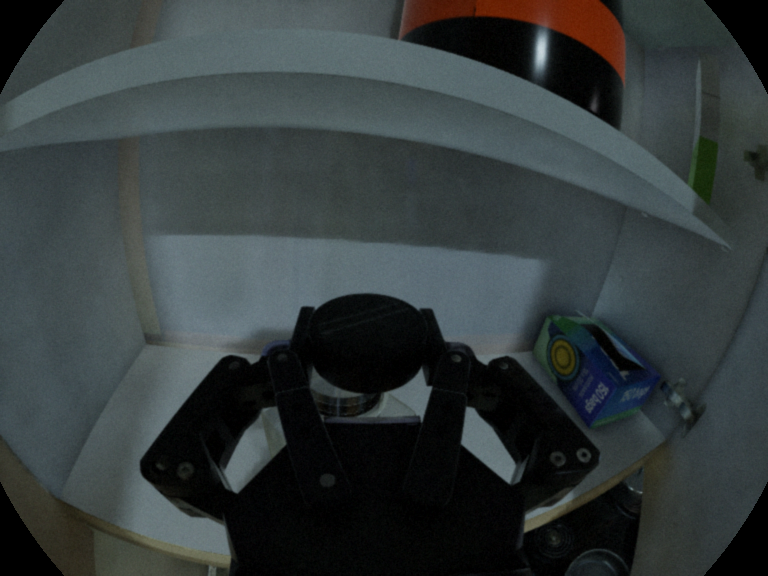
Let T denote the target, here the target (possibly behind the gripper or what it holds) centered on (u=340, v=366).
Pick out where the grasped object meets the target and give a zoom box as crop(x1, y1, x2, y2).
crop(200, 260, 470, 530)
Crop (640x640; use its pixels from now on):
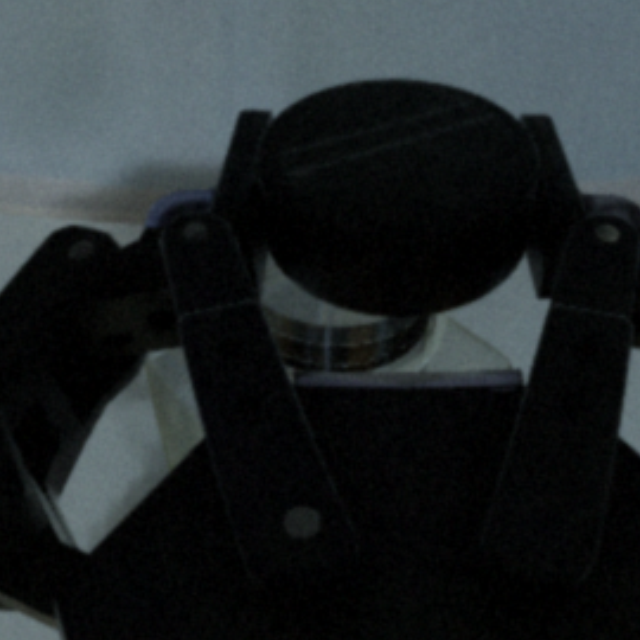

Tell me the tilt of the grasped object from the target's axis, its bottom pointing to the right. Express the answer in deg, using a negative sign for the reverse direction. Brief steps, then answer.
Bottom at x=396, y=221
10 mm back along its center line: x=397, y=183
If it were straight, that would be at x=401, y=182
The difference has a component of 4.2 px to the left
At about 5.02 px/mm, that's 4.2 / 5.02 = 0.8 mm
Its rear end leans asin(0.8 / 10) = 5° that way, so its bottom points to the right
=> +5

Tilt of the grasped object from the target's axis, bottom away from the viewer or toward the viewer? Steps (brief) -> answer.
Bottom at x=396, y=221
10 mm back along its center line: x=397, y=183
If it were straight, that would be at x=401, y=182
The difference has a component of 1.4 px toward the viewer
At about 2.81 px/mm, that's 1.4 / 2.81 = 0.5 mm
Its rear end leans asin(0.5 / 10) = 3° that way, so its bottom points away from the viewer
=> away

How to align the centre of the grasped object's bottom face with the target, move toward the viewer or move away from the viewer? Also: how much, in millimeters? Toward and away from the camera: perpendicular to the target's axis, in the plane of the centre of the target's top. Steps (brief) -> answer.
Bottom at x=396, y=221, target at x=333, y=252
Gap along the axis ≈ 14.5 mm
Pushed straight on, it lands at x=389, y=273
Its miss has a component of 14.2 px toward the viewer
Scale that way ≈ 2.92 px/mm
Offset = 14.2 / 2.92 = 4.9 mm
=> away, 4.9 mm

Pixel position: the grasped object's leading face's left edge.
x=266, y=215

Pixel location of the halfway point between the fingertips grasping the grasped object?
x=395, y=138

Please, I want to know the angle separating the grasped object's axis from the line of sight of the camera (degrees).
50°

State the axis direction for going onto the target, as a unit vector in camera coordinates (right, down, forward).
[-0.13, 0.90, 0.41]

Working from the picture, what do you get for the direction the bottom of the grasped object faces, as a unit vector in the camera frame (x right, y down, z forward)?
[-0.05, 0.89, 0.46]

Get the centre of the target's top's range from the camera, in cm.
15.9 cm

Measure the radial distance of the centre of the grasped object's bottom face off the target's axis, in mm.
13.7 mm
